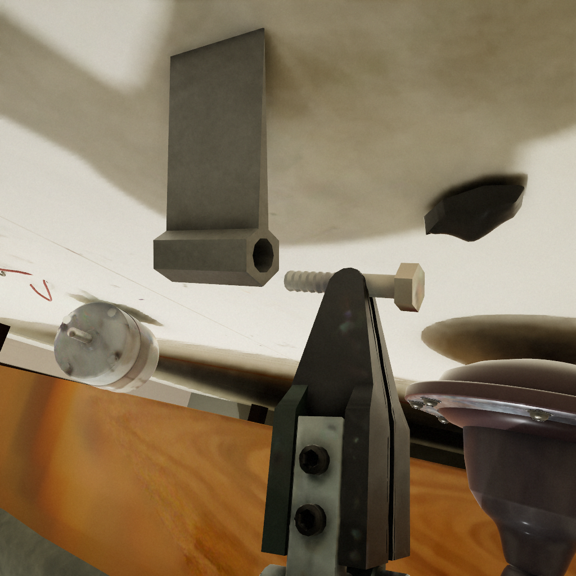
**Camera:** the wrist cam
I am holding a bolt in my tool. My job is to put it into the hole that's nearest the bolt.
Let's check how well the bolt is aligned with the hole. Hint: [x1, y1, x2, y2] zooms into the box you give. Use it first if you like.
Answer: [220, 180, 410, 370]
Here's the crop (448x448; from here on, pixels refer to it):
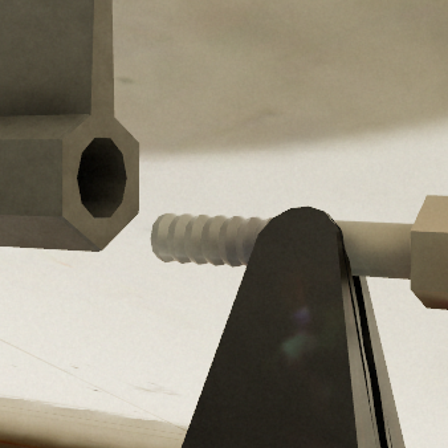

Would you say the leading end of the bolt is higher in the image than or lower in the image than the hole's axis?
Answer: Lower

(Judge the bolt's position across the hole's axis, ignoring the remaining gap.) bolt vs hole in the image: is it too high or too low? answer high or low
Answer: low

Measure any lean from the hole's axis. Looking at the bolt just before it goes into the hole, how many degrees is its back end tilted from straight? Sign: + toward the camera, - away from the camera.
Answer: -3.7°

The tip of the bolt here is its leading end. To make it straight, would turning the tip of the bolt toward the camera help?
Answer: No

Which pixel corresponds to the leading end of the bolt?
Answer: (161, 237)

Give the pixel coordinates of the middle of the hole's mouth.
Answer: (102, 178)

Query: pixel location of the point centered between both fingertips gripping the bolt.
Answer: (313, 204)

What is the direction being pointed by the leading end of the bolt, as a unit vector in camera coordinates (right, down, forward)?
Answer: [-0.86, -0.06, 0.51]

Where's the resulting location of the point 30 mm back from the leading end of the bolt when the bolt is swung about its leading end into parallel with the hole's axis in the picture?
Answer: (425, 249)

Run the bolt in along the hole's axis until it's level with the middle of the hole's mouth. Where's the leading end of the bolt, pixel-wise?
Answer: (101, 234)

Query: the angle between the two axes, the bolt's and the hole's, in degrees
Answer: 3.8°
